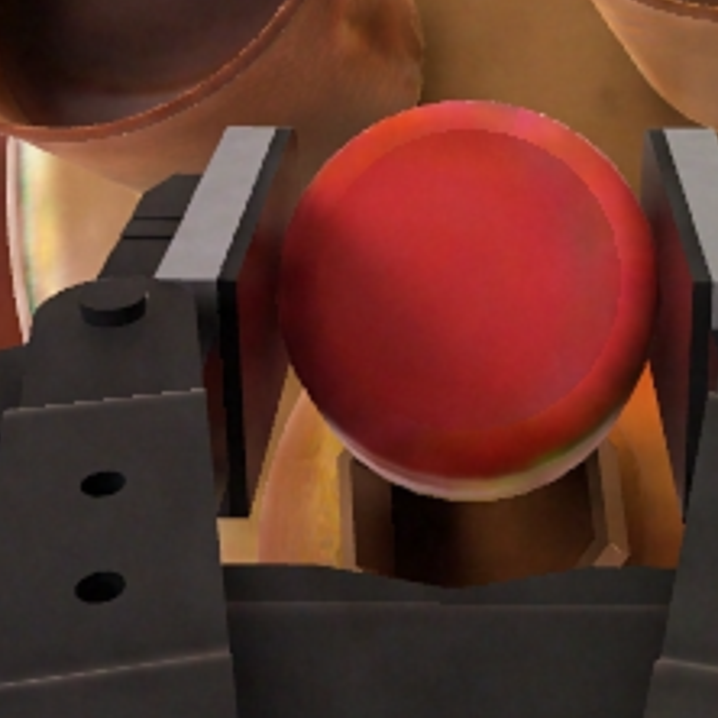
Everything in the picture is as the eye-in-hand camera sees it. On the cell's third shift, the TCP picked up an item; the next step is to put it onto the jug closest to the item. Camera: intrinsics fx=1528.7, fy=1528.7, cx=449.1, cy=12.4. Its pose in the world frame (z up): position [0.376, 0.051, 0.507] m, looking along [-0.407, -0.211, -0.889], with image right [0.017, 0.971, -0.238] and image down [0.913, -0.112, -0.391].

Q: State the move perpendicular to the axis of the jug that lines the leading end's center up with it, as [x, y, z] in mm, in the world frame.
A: [16.8, -2.2, 0.0]

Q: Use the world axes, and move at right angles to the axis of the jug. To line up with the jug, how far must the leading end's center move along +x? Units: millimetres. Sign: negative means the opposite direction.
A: +16.8

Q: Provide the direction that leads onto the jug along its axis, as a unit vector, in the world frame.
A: [0.00, 0.00, -1.00]

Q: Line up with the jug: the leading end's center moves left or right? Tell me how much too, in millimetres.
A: 1.9 mm left

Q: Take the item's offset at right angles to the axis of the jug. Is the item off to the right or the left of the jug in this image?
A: The right

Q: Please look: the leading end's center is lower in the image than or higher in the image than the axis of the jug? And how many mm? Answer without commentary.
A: 16.8 mm higher

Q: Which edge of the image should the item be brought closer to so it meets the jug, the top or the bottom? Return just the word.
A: bottom

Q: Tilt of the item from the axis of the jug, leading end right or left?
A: left

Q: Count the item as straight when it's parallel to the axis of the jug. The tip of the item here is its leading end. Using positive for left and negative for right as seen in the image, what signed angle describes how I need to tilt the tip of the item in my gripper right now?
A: -13°

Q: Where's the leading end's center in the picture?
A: [470, 323]

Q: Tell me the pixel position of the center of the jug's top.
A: [469, 499]

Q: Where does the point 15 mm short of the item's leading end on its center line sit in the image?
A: [469, 290]

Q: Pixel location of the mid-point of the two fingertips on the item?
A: [469, 239]

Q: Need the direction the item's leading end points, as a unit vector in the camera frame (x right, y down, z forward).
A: [0.02, 0.39, 0.92]

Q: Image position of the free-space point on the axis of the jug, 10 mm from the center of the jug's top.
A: [446, 488]

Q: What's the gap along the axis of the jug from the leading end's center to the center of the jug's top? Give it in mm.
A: Can't tell exactly when looking along the axis: probably 0 to 13 mm. A side view would settle it.

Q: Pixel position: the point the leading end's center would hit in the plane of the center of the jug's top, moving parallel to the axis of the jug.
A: [485, 337]

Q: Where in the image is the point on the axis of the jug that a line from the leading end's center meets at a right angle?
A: [453, 491]
